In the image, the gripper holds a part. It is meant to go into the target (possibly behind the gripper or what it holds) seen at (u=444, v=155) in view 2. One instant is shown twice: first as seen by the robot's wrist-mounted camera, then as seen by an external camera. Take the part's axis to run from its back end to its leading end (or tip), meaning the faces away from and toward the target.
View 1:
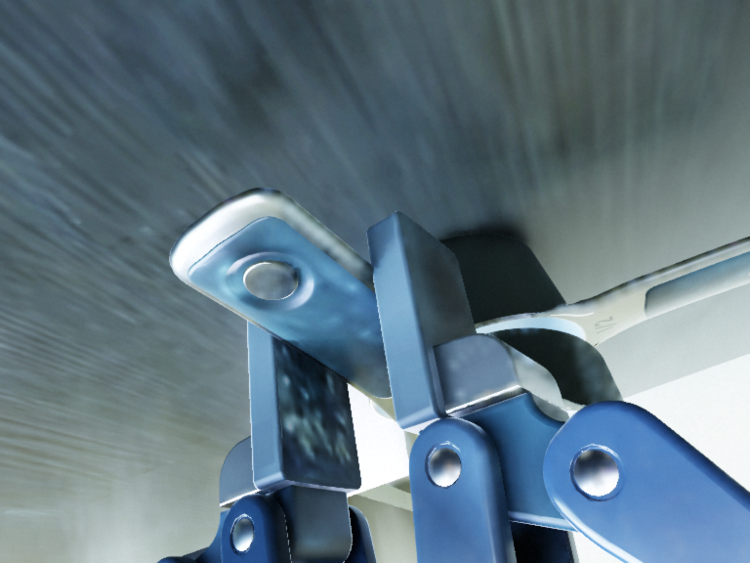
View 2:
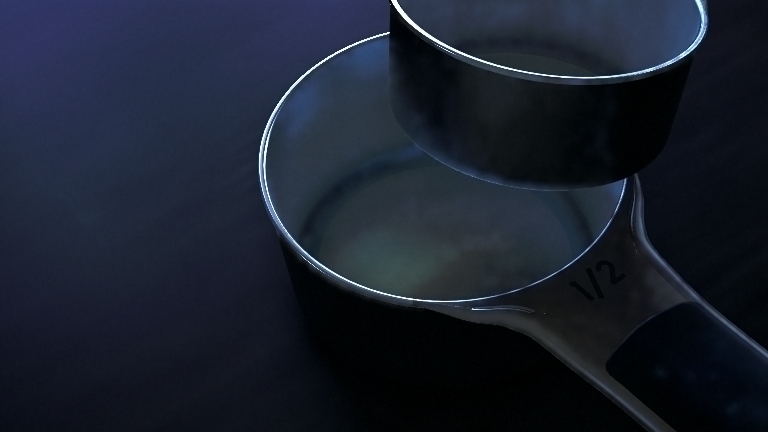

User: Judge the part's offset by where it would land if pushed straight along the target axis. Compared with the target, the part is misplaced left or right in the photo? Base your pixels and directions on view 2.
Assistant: Right
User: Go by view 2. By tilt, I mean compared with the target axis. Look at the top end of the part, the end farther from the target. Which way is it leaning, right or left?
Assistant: Right
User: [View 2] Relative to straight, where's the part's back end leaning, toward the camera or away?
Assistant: It's leaning away from the camera.
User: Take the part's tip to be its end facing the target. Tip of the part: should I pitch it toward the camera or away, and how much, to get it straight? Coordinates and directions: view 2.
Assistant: Away, 15.0°
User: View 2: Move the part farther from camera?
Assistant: No
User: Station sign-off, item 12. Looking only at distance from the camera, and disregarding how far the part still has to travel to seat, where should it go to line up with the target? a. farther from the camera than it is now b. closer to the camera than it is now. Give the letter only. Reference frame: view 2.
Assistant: b
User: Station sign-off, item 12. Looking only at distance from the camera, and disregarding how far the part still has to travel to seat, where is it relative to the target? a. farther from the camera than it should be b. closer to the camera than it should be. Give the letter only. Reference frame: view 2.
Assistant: a
